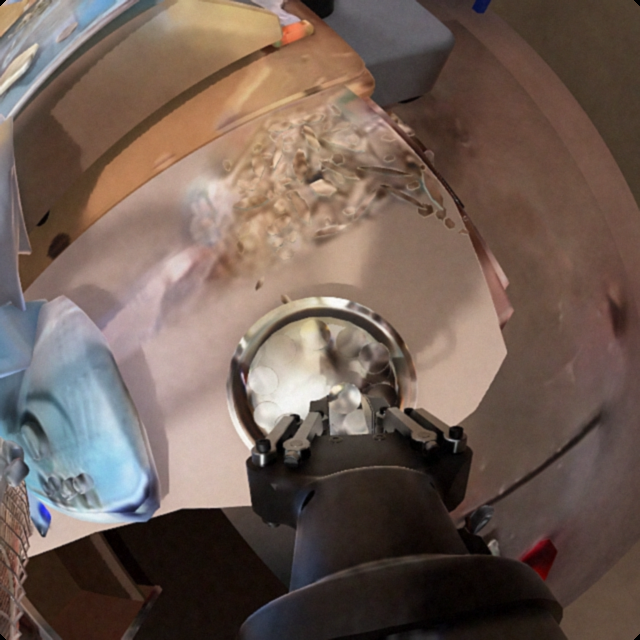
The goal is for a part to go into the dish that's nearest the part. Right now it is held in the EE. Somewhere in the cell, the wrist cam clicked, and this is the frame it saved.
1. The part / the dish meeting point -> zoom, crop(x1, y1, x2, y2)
crop(140, 210, 490, 560)
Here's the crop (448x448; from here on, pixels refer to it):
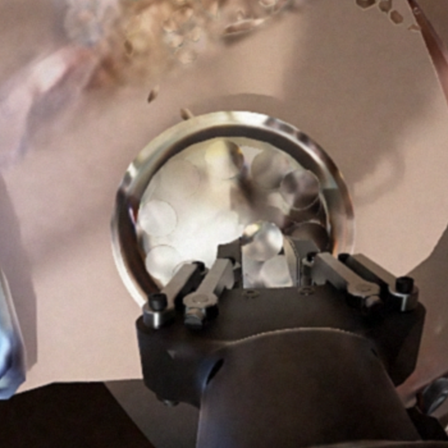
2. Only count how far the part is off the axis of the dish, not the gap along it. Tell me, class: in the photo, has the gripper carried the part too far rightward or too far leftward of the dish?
It has carried it too far rightward.
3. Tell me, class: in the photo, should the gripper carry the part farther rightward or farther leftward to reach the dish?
It should carry it farther leftward.
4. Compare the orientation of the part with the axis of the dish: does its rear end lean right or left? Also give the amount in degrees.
Hard to tell from this view: somewhere between 25° left and 4° right. A closer look or another angle would help.
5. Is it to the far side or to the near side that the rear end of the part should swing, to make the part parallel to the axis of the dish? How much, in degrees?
Can't tell exactly from this view: somewhere between 21° to the near side and 8° to the far side. I'd look again from closer, or from another side.
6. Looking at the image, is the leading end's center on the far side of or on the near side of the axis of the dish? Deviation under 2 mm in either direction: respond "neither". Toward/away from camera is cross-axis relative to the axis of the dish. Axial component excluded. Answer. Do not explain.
far side
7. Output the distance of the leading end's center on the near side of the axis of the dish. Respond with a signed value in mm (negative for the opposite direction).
-4
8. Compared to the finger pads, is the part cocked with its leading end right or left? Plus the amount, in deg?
Can't tell exactly from this view: probably between 65° left and 22° right. A closer look or another angle would help.
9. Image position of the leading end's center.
(261, 240)
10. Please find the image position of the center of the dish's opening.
(233, 238)
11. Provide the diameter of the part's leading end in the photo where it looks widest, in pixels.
43 px
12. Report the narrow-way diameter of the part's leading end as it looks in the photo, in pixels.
39 px
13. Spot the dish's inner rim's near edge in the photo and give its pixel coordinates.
(213, 121)
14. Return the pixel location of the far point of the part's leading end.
(264, 260)
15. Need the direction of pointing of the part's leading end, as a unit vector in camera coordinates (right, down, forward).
[0.00, -0.06, 1.00]
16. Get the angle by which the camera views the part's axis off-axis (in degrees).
19°
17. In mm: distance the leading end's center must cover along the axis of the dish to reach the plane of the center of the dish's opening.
Can't tell exactly from nearly end-on: probably 0 to 5 mm. A look from the side would help.
